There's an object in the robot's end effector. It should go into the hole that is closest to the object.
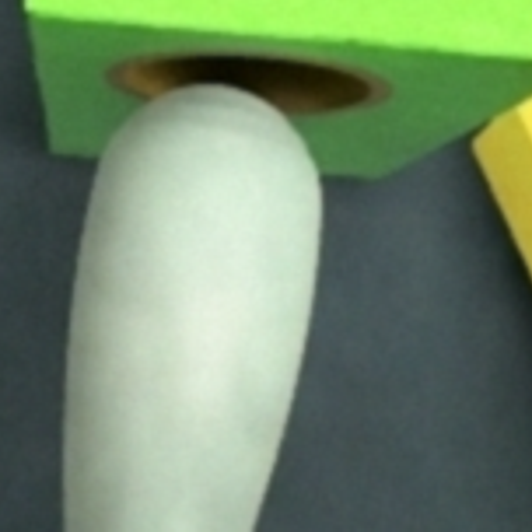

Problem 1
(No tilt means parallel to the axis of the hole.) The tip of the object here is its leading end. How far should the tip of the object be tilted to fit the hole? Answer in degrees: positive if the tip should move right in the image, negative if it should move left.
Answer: -5°
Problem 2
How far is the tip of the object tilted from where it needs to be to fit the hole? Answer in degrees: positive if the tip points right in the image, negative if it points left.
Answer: +5°
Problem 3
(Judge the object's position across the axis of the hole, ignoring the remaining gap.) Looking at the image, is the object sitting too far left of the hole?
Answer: Yes
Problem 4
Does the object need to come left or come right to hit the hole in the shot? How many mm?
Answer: Right, 3.5 mm
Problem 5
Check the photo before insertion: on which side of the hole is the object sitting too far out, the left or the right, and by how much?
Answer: The left, 3.5 mm
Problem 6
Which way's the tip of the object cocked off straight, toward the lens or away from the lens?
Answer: Away
